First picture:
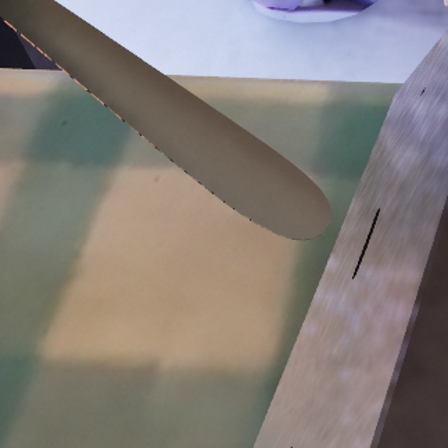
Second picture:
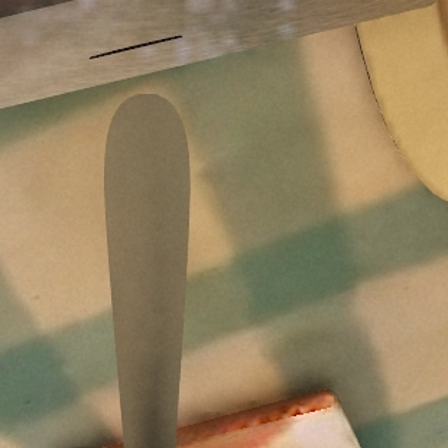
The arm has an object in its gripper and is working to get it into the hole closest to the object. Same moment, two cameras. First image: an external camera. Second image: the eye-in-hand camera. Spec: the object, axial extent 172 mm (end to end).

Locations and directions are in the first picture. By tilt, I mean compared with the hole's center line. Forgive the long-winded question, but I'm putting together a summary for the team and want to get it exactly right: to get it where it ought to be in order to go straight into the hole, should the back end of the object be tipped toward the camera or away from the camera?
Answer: Toward
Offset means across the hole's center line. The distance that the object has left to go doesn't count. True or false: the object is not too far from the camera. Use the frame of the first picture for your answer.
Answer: False
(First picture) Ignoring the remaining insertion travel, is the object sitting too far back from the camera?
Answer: Yes.
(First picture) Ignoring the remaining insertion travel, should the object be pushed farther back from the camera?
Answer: No.
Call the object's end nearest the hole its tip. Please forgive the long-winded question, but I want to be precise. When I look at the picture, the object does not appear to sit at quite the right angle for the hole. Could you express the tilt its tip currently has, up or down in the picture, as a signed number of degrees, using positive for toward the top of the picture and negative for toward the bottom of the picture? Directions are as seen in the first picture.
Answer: -8°
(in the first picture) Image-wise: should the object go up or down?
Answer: Up
